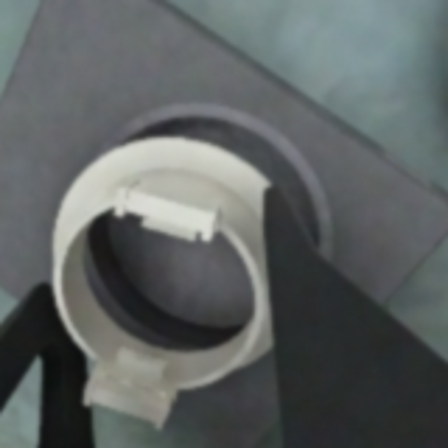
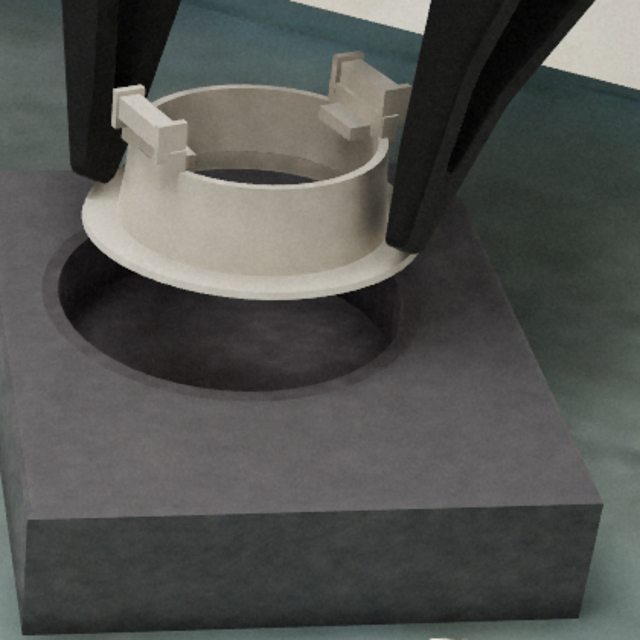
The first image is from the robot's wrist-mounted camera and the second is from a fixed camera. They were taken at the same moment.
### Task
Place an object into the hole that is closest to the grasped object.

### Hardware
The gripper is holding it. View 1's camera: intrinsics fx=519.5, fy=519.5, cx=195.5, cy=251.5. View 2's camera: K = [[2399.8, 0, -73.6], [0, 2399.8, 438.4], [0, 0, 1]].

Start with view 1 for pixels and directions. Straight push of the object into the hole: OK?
No. Tilt the object's back end 3.9 degrees left and 2.7 degrees toward the top of the picture, pivoting on its leading end. Shift the object 1.4 mm right and 2.3 mm toward the top of the picture. Then slide it straight in.
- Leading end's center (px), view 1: (175, 265)
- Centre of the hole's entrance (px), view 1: (196, 239)
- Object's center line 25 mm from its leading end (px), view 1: (145, 314)
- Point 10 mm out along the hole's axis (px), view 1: (185, 251)
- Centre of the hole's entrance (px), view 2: (230, 293)
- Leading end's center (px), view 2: (251, 225)
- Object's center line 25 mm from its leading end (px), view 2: (262, 98)
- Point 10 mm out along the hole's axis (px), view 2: (234, 247)
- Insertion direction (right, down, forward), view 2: [-0.01, 0.81, 0.59]
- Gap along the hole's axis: 14.6 mm
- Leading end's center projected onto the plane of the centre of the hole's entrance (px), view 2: (244, 293)
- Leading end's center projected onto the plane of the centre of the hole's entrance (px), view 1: (191, 247)
